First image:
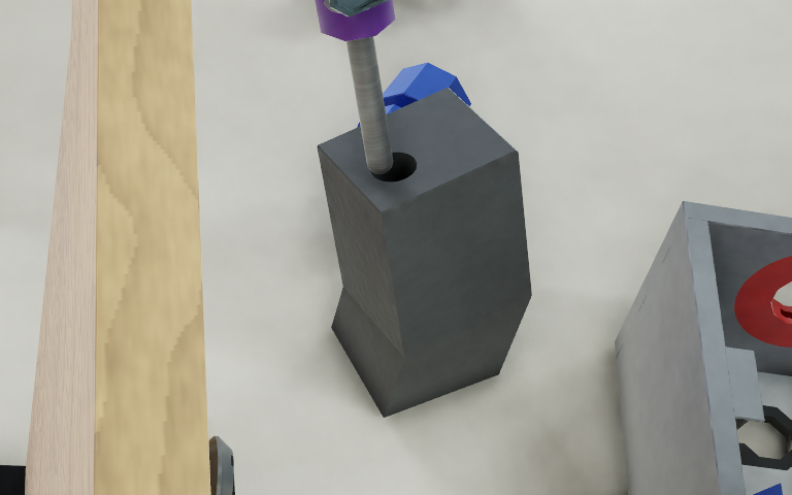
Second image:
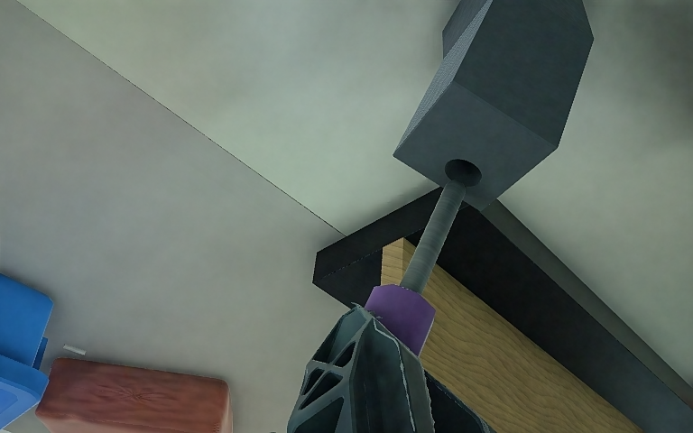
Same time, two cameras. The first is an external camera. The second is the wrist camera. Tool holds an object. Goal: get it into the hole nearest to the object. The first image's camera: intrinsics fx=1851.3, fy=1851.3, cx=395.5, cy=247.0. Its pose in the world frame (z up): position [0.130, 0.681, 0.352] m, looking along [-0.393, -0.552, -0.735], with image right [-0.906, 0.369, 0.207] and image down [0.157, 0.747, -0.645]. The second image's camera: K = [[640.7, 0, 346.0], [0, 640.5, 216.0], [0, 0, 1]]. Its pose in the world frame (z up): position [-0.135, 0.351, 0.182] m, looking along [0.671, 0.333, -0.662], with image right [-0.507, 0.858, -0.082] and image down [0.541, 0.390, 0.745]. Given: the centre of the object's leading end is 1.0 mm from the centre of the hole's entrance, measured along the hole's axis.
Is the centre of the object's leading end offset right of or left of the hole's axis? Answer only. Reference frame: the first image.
Left
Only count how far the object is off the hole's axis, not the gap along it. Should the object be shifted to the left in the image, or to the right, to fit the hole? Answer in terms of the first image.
It should be shifted to the right.
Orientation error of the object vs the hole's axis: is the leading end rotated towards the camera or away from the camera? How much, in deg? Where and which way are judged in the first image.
0°
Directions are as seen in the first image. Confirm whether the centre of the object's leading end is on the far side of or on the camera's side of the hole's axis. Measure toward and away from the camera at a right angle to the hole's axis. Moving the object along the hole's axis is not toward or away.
Camera's side
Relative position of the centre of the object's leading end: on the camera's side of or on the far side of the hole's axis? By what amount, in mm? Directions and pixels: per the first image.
Camera's side, 2 mm
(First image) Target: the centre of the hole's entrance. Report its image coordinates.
(393, 166)
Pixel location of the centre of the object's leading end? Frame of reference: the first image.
(381, 171)
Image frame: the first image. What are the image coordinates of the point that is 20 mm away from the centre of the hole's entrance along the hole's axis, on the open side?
(382, 97)
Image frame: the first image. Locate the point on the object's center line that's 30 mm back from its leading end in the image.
(364, 64)
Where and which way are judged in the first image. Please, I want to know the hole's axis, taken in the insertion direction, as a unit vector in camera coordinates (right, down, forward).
[0.12, 0.74, 0.66]
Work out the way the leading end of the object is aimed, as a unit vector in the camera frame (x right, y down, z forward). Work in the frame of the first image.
[0.12, 0.75, 0.65]
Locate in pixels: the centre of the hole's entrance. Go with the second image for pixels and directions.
(463, 173)
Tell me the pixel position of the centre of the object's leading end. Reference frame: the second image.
(458, 183)
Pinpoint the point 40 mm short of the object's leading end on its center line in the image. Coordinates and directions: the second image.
(407, 297)
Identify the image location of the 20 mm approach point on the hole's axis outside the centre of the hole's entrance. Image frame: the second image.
(439, 227)
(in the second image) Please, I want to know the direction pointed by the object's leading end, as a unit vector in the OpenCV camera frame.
[0.41, -0.74, 0.53]
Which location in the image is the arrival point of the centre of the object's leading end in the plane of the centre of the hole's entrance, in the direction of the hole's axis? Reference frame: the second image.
(459, 180)
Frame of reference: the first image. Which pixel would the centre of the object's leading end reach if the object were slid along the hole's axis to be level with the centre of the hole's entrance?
(382, 174)
